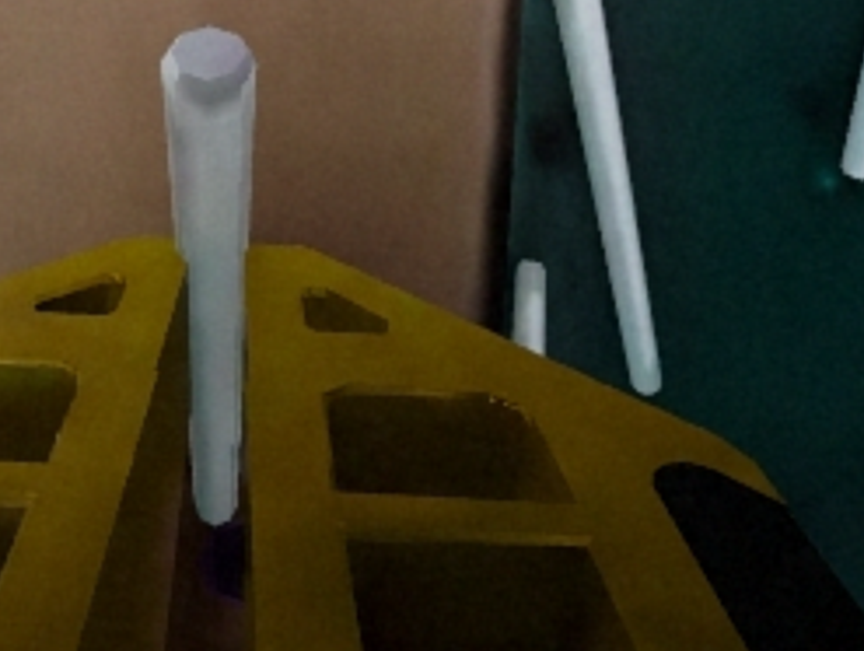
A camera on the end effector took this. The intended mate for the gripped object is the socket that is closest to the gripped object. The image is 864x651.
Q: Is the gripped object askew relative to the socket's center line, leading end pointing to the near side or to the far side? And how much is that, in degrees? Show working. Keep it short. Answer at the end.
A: If it were straight, the gripped object would be seen about 34° from end-on
It's seen about 29° from end-on
Its rear end leans 34 - 29 = 5° to the near side, so its leading end points to the far side
So: Far side, 5°
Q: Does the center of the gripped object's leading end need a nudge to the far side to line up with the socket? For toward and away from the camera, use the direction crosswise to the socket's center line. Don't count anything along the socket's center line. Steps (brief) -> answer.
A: Leading end at (215, 509), socket at (241, 561)
Gap along the axis ≈ 1.0 mm
Pushed straight in, it lands at (216, 517)
Its miss has a component of 44.9 px to the far side
Scale that way ≈ 11.72 px/mm
Offset = 44.9 / 11.72 = 3.8 mm
So: No
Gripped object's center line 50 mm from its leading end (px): (209, 71)
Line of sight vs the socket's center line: 32°
